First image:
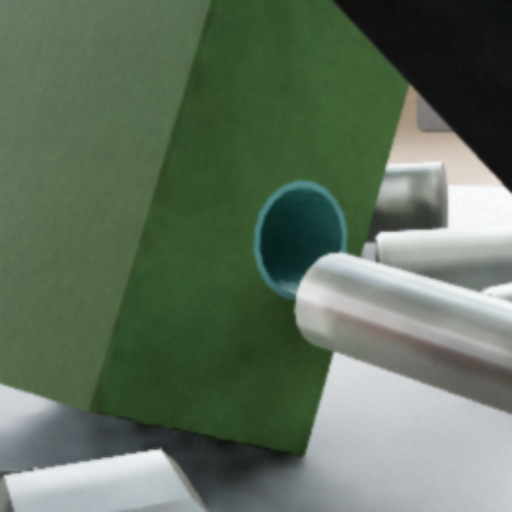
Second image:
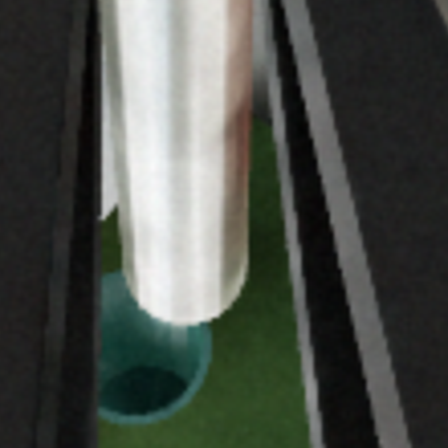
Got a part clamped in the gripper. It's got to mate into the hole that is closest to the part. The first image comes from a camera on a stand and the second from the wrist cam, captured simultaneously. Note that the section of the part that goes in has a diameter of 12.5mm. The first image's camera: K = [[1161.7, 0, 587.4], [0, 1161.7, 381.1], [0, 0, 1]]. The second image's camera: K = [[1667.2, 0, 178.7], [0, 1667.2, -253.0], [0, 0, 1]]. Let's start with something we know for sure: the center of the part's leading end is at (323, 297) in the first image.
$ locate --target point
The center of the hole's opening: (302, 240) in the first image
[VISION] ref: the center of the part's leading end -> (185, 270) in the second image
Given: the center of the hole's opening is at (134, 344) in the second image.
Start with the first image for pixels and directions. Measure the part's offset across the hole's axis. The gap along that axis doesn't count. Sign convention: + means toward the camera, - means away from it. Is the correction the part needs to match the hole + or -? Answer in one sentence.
The correction is -.

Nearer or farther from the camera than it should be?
nearer

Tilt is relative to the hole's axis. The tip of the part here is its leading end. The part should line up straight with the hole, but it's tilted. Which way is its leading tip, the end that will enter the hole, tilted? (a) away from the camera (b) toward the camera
b

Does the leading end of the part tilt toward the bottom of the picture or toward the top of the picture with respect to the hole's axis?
Up

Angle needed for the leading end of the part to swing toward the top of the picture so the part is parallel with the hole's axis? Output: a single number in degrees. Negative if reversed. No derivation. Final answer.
-6

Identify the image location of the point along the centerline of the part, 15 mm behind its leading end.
(409, 324)

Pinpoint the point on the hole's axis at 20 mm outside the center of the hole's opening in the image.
(409, 256)

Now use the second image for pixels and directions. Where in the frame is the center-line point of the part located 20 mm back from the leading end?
(182, 177)

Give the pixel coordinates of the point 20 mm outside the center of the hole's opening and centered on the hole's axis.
(126, 282)

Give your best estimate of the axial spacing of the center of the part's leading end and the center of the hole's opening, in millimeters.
8.5

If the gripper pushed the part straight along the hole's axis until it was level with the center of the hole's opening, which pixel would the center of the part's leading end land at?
(186, 297)

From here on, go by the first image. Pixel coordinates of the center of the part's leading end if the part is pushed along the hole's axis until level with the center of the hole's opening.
(280, 289)

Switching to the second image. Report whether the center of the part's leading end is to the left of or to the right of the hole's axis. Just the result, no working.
Right

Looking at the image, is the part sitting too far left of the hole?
No

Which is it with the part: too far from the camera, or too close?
Too far from the camera, 4.4 mm.

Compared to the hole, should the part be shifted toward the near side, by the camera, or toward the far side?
Toward the near side, 4.4 mm.
